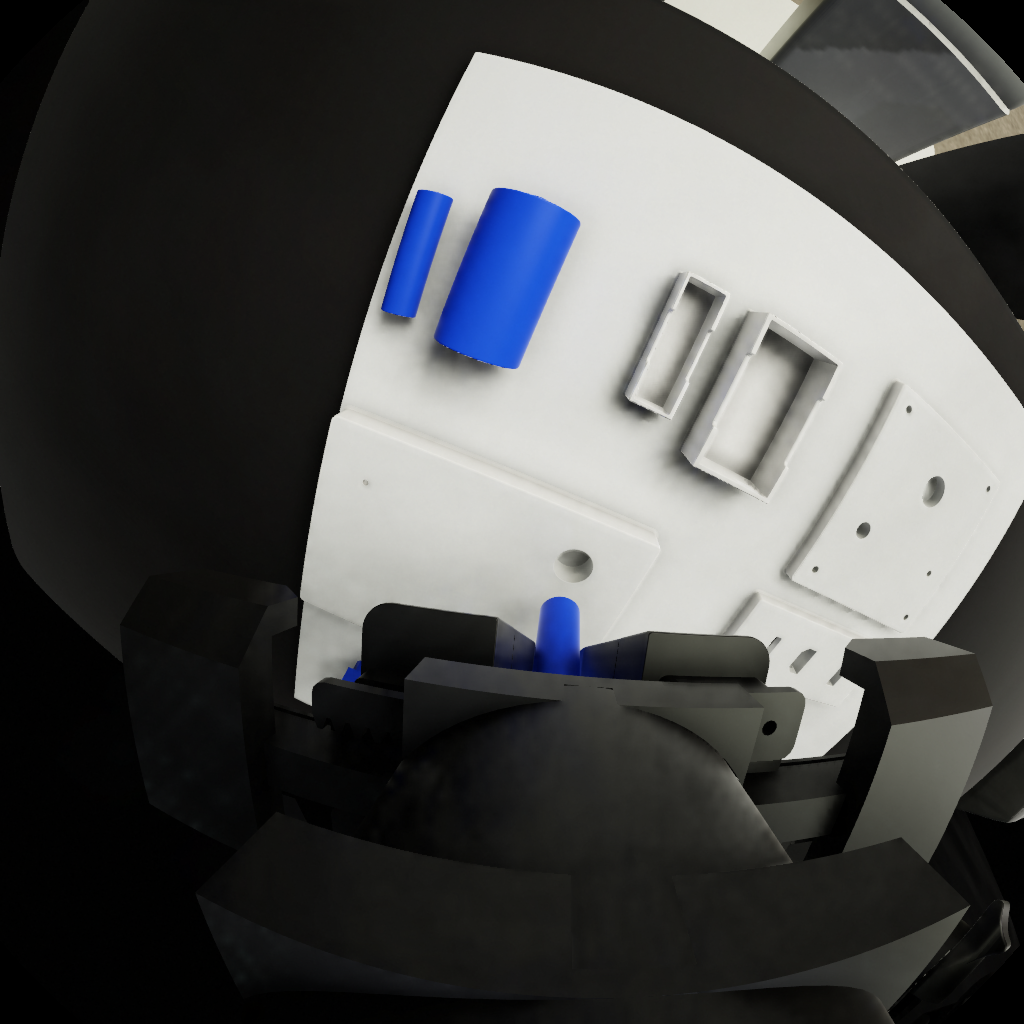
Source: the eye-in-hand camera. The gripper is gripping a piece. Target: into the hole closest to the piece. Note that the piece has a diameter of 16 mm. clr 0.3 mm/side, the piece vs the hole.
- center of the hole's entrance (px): (573, 566)
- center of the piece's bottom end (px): (559, 612)
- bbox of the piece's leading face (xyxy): [539, 595, 579, 628]
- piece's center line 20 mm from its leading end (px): (557, 643)
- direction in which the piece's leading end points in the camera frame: [0.12, -0.38, 0.92]
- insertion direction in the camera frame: [0.11, -0.42, 0.90]
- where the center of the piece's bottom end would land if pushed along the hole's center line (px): (560, 582)
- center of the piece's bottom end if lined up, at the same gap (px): (573, 596)
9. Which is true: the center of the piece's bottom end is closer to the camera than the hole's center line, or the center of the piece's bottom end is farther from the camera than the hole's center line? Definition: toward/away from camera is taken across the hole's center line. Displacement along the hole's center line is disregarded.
farther
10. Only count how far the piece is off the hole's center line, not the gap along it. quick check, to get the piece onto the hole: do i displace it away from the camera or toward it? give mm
toward the camera, 8.2 mm
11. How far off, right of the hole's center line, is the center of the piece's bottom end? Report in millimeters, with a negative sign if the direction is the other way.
-5.4
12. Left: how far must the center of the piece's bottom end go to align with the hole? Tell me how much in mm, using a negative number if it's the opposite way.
-5.4
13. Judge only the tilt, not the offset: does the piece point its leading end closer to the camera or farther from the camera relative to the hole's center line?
farther
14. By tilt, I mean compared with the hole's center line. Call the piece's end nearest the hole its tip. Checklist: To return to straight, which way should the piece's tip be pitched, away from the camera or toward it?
The tip should be pitched 2° toward the camera.
